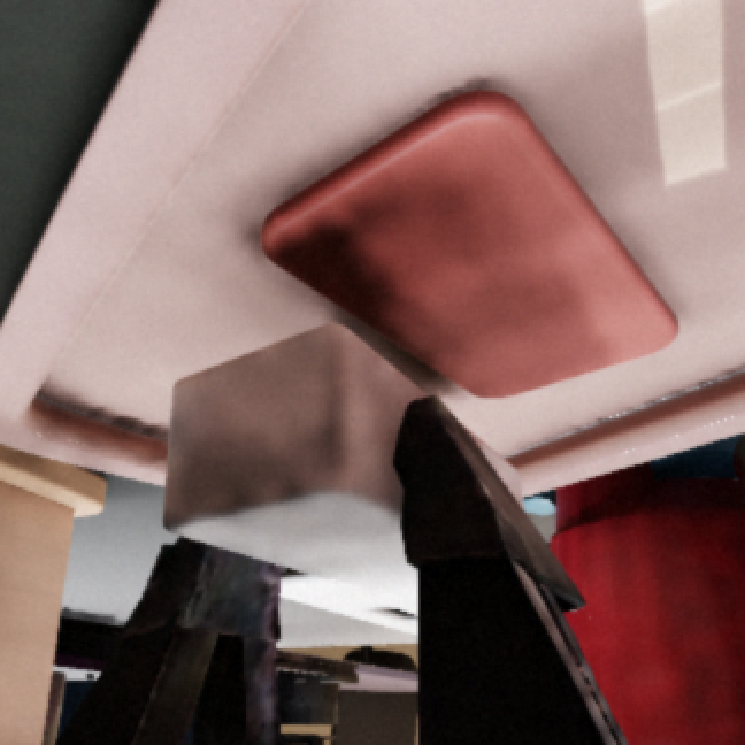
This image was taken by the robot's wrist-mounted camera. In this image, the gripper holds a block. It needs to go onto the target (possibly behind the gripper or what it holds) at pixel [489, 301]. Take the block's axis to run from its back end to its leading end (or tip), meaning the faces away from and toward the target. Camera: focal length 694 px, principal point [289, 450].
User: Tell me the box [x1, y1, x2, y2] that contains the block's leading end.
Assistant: [172, 310, 518, 491]

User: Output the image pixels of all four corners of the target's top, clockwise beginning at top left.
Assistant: [238, 246], [497, 87], [692, 345], [484, 407]

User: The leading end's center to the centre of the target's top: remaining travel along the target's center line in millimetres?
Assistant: 17.1 mm

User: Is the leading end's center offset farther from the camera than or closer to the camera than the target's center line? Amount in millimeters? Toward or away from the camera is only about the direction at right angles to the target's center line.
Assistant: Farther, 10.5 mm

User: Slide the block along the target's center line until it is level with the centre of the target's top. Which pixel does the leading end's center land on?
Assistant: [368, 343]

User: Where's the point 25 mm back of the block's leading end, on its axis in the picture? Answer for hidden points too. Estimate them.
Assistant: [377, 561]

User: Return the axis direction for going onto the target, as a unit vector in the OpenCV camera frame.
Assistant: [0.02, -0.93, 0.36]

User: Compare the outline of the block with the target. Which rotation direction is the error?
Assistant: Clockwise

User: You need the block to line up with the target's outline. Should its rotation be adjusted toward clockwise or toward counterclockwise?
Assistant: It should be adjusted toward counterclockwise.

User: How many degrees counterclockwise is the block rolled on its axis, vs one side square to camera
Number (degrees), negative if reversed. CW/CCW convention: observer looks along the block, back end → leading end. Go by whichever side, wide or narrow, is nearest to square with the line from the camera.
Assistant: 29

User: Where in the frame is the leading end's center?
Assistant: [370, 425]

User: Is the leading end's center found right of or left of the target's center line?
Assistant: Left

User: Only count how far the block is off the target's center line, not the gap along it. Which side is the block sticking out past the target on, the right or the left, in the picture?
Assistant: left

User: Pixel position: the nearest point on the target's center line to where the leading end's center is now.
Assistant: [498, 391]

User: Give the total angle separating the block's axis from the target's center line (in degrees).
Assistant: 1°
